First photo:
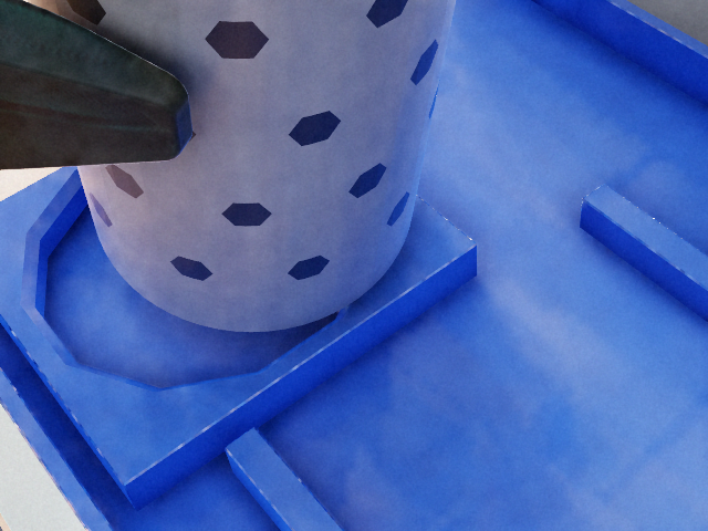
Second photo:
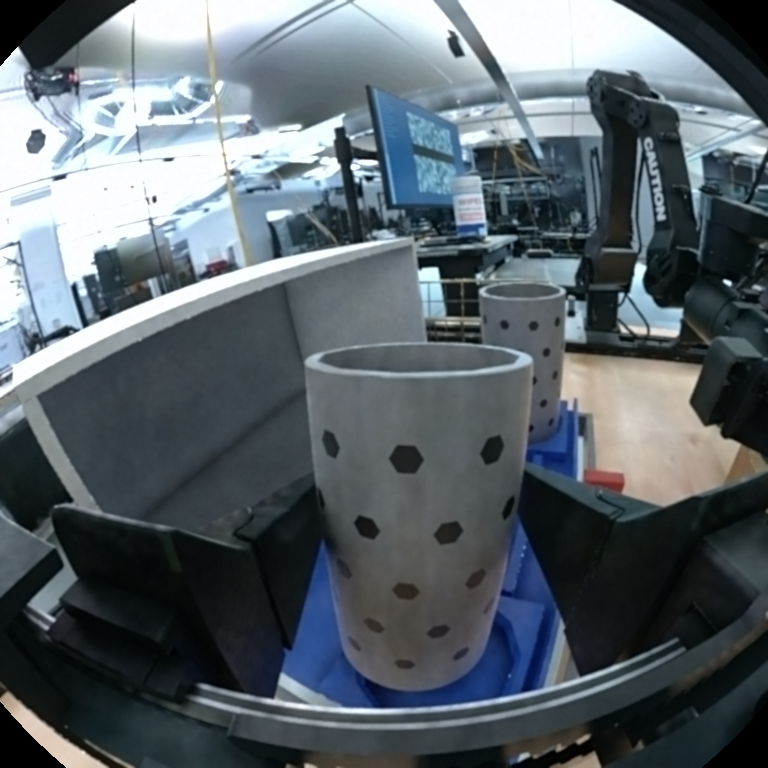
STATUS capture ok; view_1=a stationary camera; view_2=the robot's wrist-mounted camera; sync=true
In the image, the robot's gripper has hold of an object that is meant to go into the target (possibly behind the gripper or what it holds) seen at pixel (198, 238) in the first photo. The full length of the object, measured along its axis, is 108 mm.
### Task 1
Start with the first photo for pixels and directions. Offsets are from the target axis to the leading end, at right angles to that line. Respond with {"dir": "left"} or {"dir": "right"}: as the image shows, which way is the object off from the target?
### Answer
{"dir": "right"}
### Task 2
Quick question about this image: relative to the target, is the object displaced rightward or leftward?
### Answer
It's displaced rightward.
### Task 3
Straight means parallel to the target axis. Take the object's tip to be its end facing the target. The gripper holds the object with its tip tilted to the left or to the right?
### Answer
The tip is tilted to the left.
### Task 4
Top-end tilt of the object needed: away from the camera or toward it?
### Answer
The top end needs tilting 13.7° away from the camera.
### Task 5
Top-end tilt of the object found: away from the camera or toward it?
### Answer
The top end is tilted 13.7° toward the camera.
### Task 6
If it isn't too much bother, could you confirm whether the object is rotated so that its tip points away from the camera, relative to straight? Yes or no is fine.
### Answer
Yes
